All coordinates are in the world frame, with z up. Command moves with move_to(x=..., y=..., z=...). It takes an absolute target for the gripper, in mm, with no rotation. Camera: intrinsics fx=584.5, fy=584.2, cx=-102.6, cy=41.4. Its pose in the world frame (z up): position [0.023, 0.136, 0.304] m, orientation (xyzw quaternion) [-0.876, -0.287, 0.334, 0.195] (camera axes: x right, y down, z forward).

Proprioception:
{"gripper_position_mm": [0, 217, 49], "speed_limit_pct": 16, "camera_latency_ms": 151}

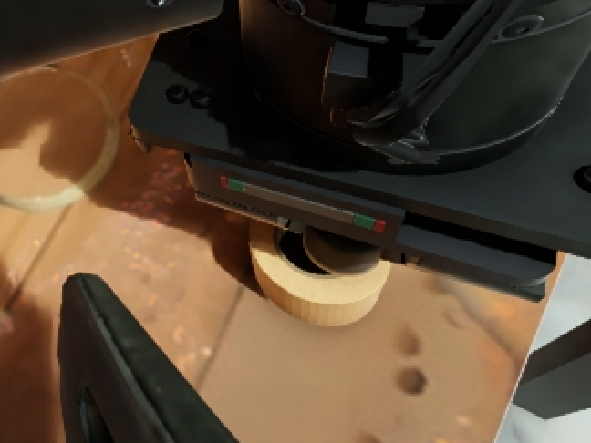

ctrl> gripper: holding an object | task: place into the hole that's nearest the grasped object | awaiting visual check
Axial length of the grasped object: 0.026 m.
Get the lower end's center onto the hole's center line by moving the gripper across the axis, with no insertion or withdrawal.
move_to(x=-7, y=215, z=49)
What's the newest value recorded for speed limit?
16%
